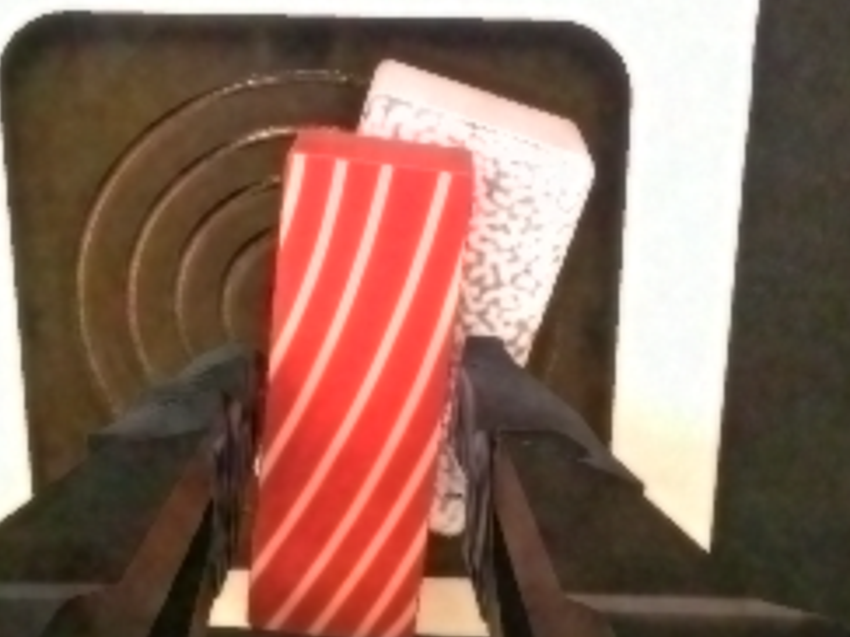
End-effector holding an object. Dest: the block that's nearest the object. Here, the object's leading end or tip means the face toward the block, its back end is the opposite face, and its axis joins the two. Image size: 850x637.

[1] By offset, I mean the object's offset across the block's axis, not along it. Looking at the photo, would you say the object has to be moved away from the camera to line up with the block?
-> No
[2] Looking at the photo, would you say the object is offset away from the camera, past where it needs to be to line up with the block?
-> Yes
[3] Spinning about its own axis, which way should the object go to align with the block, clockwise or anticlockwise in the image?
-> It should go clockwise.
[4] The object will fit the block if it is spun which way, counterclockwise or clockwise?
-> clockwise
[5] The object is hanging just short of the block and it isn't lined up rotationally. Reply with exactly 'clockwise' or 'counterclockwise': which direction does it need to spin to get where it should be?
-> clockwise
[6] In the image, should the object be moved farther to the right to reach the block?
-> Yes
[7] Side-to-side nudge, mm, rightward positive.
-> 7.9 mm
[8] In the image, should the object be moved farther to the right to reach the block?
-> Yes
